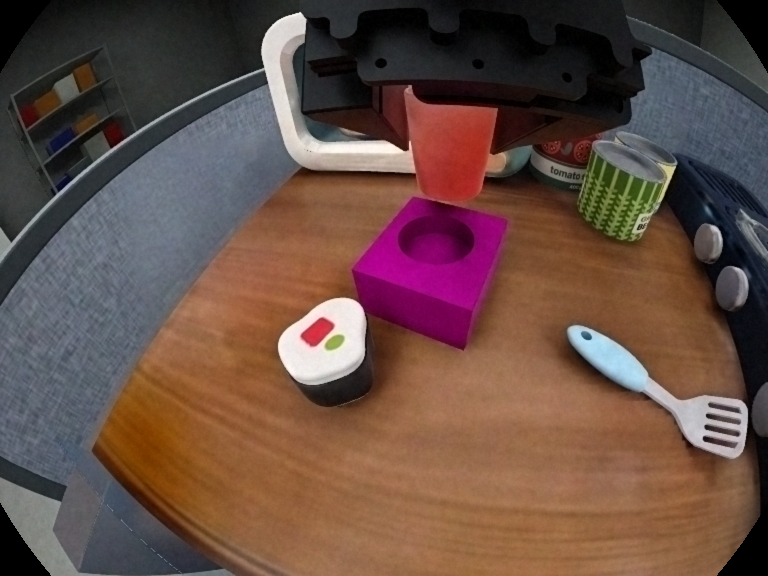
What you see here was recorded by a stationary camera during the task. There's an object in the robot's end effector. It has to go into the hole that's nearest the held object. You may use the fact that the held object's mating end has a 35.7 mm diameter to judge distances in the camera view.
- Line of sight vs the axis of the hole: 51°
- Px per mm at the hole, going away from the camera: 1.3
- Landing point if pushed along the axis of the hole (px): (449, 207)
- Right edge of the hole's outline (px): (474, 239)

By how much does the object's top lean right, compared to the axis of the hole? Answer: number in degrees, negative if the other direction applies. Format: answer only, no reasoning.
1

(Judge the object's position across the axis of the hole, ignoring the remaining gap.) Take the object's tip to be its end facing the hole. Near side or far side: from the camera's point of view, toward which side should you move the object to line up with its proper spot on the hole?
Near side

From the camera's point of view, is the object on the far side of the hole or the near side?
The far side
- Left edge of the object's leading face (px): (418, 187)

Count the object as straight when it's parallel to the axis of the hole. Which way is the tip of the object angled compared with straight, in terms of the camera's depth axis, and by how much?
Toward the camera, 2°

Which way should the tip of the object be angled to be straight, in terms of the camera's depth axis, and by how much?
Away from the camera, 2°
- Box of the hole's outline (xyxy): [397, 215, 474, 264]
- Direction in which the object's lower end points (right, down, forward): [0.09, 0.69, 0.72]
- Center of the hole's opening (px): (436, 237)
